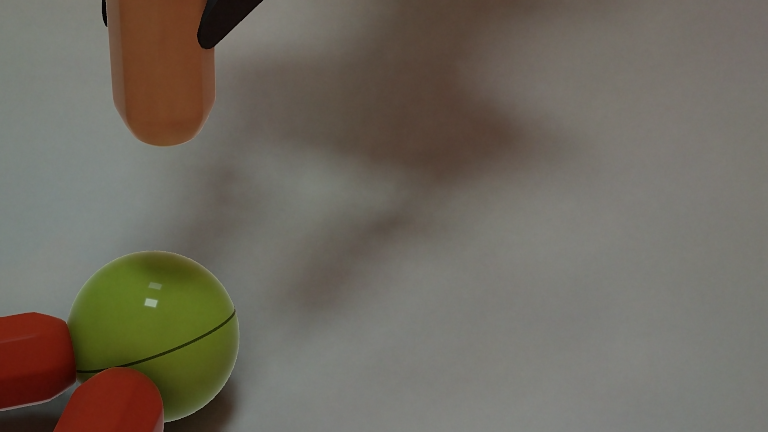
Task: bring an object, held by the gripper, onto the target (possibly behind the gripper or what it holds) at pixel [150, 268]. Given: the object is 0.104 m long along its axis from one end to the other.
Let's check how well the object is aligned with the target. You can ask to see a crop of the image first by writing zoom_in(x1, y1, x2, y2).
zoom_in(10, 0, 340, 330)
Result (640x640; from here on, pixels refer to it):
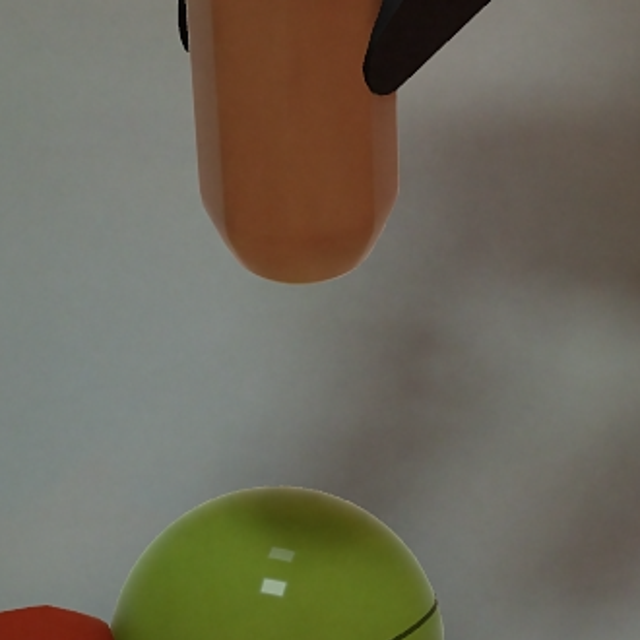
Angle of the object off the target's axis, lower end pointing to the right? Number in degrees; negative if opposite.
1.1
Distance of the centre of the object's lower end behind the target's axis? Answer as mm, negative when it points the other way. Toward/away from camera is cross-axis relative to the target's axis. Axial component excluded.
0.2
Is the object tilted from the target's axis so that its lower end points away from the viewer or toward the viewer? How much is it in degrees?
1.0 deg toward
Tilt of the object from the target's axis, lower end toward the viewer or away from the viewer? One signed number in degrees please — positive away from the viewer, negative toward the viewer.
-1.0
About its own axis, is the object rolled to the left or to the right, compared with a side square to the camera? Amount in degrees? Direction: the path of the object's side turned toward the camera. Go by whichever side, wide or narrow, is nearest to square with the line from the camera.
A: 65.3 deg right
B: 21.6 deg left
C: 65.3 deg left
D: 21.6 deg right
D
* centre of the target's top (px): (273, 520)
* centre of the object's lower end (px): (313, 477)
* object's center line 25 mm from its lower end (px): (303, 265)
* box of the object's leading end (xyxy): [178, 399, 451, 560]
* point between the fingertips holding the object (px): (273, 68)
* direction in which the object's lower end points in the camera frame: [-0.03, 0.82, 0.57]
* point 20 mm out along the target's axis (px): (268, 356)
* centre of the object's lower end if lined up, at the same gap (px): (271, 479)
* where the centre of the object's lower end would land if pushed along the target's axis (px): (314, 517)
